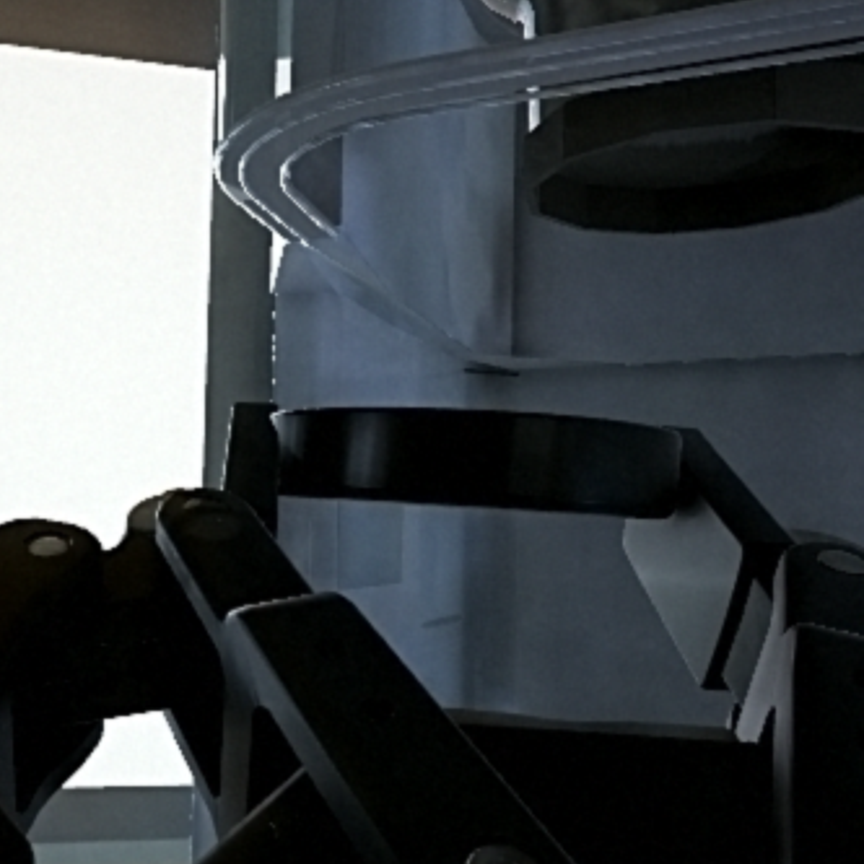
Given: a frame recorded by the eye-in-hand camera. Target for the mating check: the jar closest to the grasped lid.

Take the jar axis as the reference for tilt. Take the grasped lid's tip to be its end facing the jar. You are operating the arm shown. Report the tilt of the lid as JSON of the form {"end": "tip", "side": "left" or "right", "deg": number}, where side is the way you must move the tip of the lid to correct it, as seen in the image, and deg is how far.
{"end": "tip", "side": "left", "deg": 2}

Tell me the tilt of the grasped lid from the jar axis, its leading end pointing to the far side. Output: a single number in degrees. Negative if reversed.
-1

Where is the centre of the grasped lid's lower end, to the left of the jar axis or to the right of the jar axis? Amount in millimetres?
32.8 mm left

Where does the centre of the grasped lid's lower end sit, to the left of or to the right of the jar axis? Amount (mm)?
32.8 mm left
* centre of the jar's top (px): [703, 188]
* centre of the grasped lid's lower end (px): [465, 426]
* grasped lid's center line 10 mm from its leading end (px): [461, 494]
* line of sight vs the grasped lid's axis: 86 degrees
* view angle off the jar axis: 73 degrees

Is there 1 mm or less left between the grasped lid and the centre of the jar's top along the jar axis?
no
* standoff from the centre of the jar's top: 37.1 mm
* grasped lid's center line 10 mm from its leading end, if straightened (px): [463, 494]
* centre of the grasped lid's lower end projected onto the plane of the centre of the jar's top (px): [471, 180]
